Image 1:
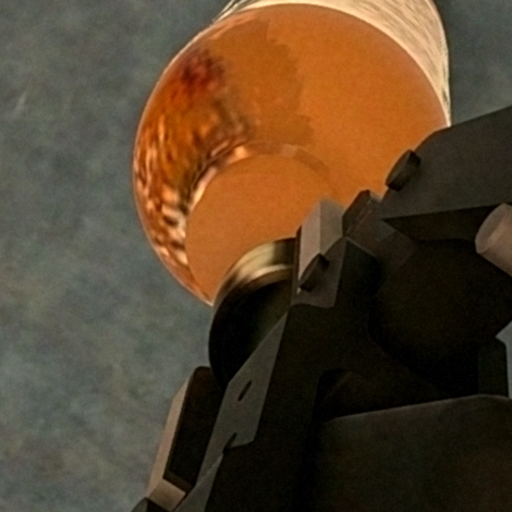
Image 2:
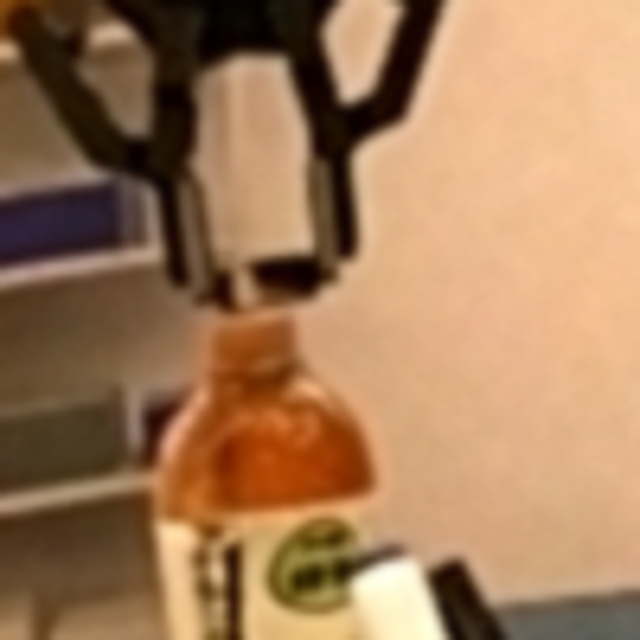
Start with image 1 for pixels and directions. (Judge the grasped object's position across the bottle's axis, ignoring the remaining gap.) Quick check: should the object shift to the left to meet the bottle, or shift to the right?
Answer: It should shift to the left.
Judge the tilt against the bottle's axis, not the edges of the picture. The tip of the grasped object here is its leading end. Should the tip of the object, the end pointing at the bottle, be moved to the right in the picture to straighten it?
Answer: Yes
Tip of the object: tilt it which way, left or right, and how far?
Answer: 7° to the right
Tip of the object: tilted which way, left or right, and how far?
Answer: 7° to the left
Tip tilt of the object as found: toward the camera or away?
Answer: As found, the tip is tilted 2° away from the camera.
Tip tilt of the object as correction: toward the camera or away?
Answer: As correction, the tip should be tilted 2° toward the camera.
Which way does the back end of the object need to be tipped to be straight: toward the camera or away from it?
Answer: The back end needs to be tipped away from the camera.
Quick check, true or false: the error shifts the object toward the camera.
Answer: False
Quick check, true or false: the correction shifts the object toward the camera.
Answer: True
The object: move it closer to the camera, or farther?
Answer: Closer
